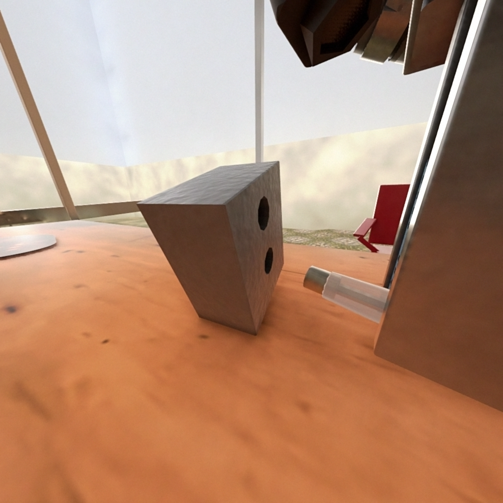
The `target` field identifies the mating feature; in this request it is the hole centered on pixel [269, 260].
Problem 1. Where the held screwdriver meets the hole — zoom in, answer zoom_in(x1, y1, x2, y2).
zoom_in(230, 160, 440, 370)
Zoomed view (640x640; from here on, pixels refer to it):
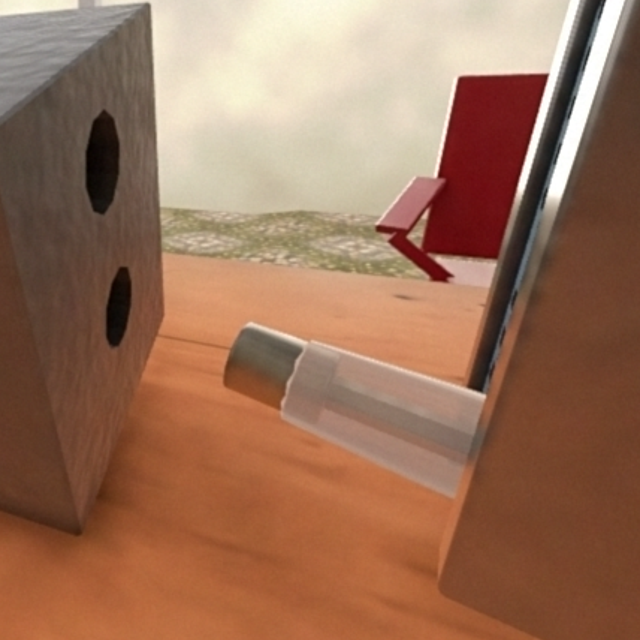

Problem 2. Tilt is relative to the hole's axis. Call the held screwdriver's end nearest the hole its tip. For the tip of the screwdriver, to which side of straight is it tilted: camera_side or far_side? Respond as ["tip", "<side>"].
["tip", "far_side"]

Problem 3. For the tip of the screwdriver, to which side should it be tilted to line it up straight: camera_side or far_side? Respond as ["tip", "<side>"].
["tip", "camera_side"]

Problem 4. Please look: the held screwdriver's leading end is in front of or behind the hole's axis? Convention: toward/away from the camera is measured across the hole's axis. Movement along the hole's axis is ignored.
in front

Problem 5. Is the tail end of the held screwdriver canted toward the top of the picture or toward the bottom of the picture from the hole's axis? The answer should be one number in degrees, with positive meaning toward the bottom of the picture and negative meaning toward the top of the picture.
12

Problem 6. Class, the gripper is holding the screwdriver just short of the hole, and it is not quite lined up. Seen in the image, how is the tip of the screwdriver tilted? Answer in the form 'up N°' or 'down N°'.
up 12°
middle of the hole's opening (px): (119, 307)
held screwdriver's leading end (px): (235, 355)
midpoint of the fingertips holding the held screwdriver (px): (593, 544)
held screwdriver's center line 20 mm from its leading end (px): (420, 427)
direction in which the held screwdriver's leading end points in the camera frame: [-0.80, -0.30, 0.52]
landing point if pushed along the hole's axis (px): (96, 332)
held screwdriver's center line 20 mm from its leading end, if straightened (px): (425, 386)
